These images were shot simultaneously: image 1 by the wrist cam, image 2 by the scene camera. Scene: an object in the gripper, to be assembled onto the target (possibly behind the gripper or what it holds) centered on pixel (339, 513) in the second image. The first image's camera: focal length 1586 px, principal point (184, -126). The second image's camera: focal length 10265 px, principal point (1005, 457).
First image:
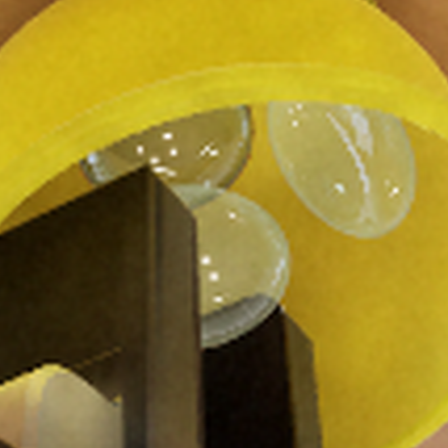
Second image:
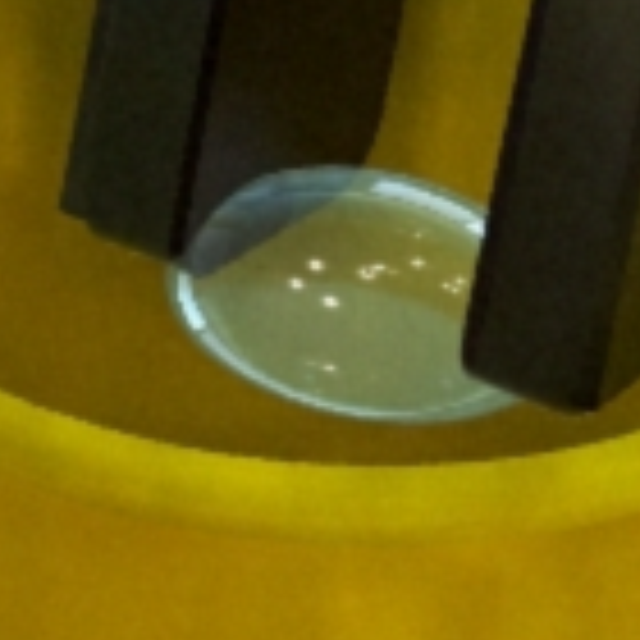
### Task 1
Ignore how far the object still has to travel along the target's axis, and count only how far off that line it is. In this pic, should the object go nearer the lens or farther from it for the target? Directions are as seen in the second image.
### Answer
Nearer
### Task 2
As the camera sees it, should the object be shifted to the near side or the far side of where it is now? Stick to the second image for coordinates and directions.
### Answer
the near side
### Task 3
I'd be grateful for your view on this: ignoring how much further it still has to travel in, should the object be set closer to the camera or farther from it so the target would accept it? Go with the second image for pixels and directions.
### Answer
closer
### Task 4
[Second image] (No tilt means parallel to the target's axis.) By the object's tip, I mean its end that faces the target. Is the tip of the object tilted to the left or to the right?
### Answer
The tip is tilted to the left.
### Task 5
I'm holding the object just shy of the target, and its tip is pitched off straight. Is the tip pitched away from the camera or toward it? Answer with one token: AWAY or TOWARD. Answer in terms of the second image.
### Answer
TOWARD
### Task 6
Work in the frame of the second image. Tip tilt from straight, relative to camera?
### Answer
5° toward the camera.
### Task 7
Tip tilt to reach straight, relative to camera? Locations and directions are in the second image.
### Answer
5° away from the camera.
